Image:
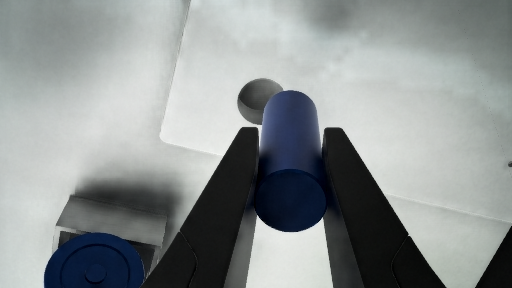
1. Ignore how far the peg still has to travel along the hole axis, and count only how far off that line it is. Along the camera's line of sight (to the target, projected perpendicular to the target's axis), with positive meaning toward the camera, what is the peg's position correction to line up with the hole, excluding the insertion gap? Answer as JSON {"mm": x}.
{"mm": -2.4}

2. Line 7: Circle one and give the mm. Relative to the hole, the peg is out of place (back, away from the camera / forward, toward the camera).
Forward, toward the camera, 2.4 mm

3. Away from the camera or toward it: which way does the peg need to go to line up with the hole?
away

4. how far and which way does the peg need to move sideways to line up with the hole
7.7 mm left

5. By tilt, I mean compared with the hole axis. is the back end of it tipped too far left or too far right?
left

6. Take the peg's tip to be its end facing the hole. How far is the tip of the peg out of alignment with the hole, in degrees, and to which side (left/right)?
6 degrees, right

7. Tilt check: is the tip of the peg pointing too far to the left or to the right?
right
